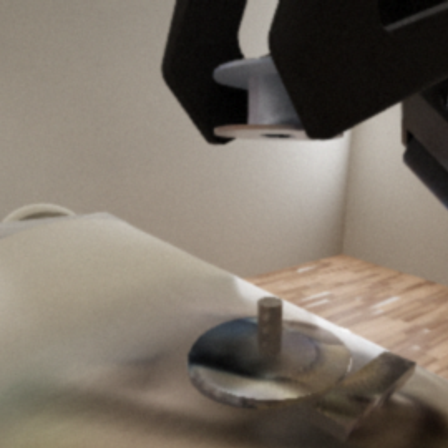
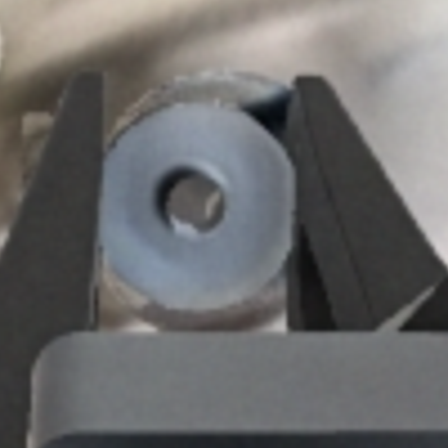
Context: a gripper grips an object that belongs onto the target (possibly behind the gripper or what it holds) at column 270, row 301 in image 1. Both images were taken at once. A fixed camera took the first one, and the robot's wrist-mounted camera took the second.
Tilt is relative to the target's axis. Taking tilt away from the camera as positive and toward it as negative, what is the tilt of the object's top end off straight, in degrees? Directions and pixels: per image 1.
+4°

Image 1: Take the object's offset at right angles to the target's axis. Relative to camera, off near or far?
Near

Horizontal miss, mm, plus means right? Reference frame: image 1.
1 mm
